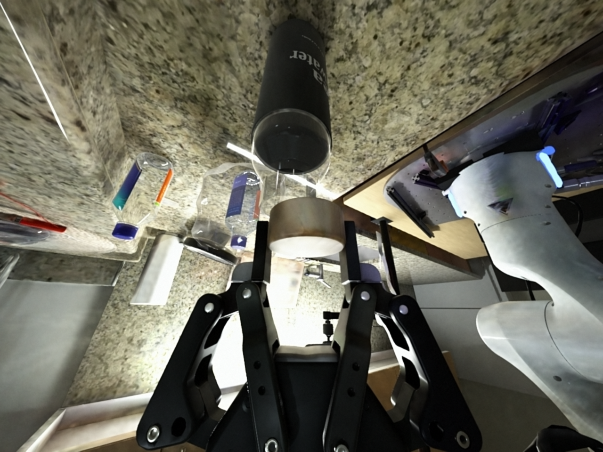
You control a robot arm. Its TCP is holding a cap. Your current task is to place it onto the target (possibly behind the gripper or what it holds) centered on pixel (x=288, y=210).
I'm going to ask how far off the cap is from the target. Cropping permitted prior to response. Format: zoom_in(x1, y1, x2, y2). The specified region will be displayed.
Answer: zoom_in(230, 130, 410, 310)
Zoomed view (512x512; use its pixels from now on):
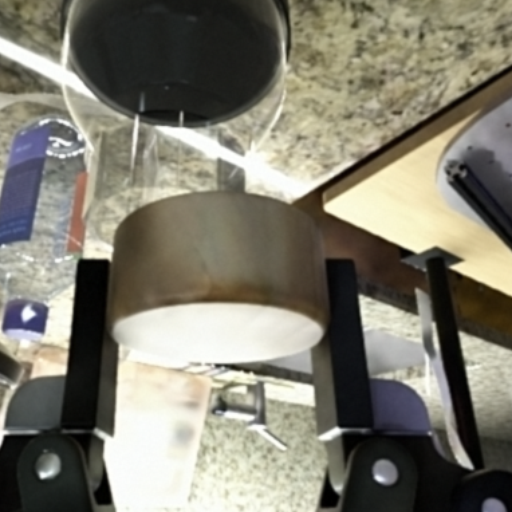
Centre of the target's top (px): (166, 229)
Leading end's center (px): (217, 245)
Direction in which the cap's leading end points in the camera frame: [0.01, -0.92, 0.40]
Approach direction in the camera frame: [0.02, -0.90, 0.43]
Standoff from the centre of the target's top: 8.8 mm
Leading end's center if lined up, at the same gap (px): (164, 259)
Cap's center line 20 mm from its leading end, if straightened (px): (216, 324)
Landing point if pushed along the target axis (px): (217, 214)
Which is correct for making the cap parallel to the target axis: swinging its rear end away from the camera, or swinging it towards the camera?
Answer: Towards
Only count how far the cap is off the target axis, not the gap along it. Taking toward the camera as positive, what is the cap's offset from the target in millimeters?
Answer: 8.5 mm
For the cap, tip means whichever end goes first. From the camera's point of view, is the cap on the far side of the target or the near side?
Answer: The near side
